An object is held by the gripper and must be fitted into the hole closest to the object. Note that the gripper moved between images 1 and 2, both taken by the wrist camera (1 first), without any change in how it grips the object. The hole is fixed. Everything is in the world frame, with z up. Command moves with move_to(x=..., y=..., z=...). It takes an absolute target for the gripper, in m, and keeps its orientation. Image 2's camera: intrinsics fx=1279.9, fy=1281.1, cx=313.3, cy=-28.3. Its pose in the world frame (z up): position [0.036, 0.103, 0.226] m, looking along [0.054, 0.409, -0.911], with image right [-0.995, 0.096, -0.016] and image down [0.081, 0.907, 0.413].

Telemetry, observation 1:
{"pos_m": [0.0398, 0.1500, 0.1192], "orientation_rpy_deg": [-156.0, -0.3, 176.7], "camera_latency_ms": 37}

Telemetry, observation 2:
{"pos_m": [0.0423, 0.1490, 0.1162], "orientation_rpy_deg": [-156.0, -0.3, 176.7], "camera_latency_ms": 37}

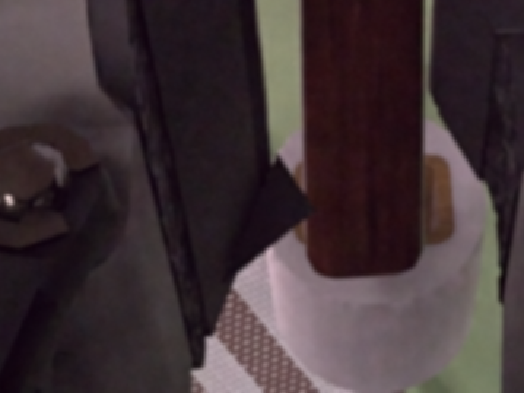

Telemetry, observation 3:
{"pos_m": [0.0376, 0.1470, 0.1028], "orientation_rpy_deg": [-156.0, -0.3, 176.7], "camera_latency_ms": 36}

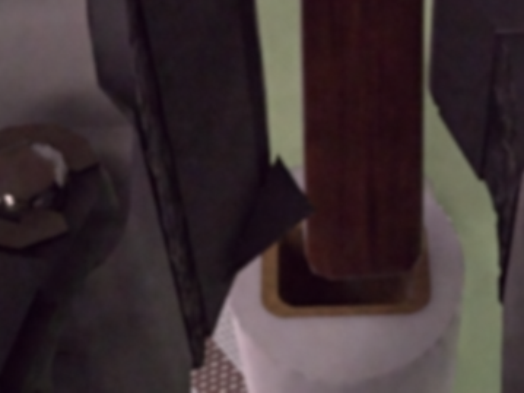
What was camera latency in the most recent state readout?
36 ms

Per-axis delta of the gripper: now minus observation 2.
[-0.0047, -0.0020, -0.0134]

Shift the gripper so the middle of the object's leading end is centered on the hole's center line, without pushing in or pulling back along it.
move_to(x=0.0402, y=0.1447, z=0.0983)
